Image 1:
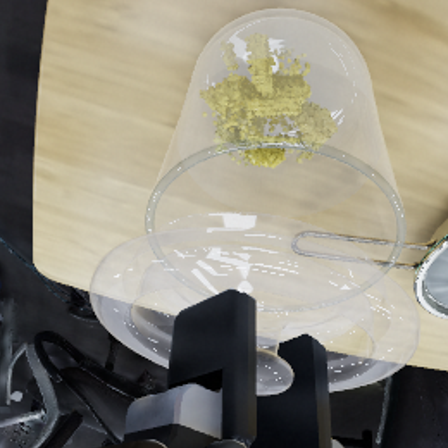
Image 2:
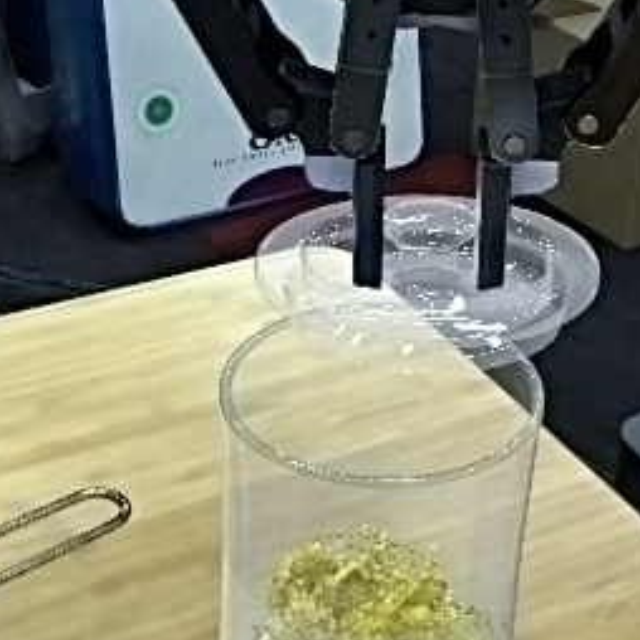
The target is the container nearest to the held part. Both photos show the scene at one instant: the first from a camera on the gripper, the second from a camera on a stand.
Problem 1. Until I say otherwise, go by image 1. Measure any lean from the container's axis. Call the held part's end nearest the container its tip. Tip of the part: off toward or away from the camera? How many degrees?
Toward, 6°

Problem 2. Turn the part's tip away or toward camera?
away

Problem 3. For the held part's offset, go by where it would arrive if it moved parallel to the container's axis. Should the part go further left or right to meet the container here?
right

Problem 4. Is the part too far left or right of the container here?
left

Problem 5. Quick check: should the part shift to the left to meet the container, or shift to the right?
It should shift to the right.

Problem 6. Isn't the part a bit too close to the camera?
Yes

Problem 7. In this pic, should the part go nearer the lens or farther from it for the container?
Farther

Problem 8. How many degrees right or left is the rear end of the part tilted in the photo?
5° left.

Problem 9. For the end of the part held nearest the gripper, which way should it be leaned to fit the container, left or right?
right

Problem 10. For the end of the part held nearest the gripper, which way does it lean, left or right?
left
